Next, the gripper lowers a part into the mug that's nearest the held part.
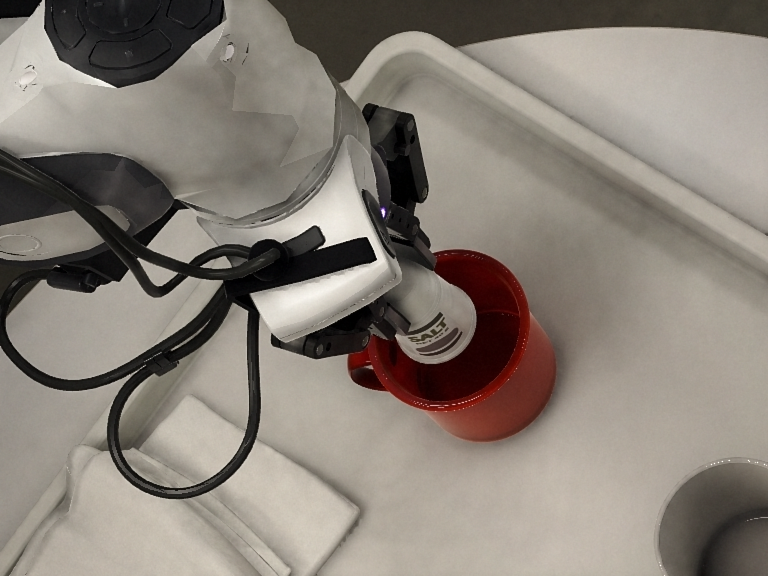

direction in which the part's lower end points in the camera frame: [0.34, 0.34, 0.88]
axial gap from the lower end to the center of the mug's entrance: 2.4 mm
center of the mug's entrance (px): (447, 327)

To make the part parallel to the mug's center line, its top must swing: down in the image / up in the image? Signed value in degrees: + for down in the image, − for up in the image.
-0.2

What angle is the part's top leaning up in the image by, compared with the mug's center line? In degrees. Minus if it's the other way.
-0.2
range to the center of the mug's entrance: 141.1 cm
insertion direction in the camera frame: [0.33, 0.34, 0.88]

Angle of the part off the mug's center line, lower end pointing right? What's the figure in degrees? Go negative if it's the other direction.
0.7

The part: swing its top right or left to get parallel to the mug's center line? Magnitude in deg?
0.7° right
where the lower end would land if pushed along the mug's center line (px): (437, 325)
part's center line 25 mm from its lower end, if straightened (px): (421, 308)

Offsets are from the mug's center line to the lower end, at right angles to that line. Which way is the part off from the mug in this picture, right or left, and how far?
Left, 5.4 mm

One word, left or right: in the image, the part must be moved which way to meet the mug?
right
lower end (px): (436, 324)
